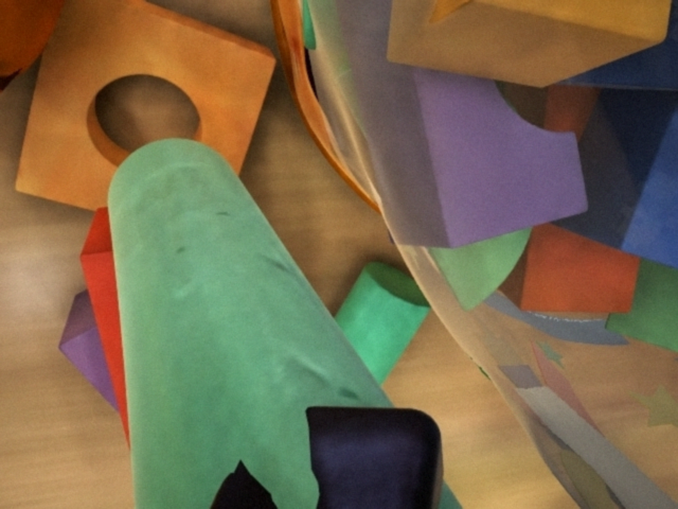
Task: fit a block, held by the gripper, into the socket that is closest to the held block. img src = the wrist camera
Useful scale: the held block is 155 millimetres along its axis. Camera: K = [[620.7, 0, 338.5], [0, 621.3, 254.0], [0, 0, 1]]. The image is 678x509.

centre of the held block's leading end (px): (175,200)
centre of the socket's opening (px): (145,127)
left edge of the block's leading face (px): (107,193)
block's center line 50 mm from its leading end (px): (205,278)
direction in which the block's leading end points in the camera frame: [-0.35, -0.42, 0.84]
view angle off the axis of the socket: 17°
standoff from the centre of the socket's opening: 56.3 mm
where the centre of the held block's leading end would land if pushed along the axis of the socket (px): (178,140)
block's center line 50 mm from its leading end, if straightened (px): (171,290)
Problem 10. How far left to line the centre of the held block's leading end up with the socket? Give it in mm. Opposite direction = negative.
+12.0
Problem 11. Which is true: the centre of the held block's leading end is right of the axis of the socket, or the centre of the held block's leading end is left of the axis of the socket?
right
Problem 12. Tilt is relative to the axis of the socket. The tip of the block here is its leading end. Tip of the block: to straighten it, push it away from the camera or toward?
Toward
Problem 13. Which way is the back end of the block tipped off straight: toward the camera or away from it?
The back end is tipped toward the camera.
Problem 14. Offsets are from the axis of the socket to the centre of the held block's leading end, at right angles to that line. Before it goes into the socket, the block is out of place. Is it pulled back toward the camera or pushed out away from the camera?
Pushed out
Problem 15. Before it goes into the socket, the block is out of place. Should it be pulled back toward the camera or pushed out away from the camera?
Pulled back
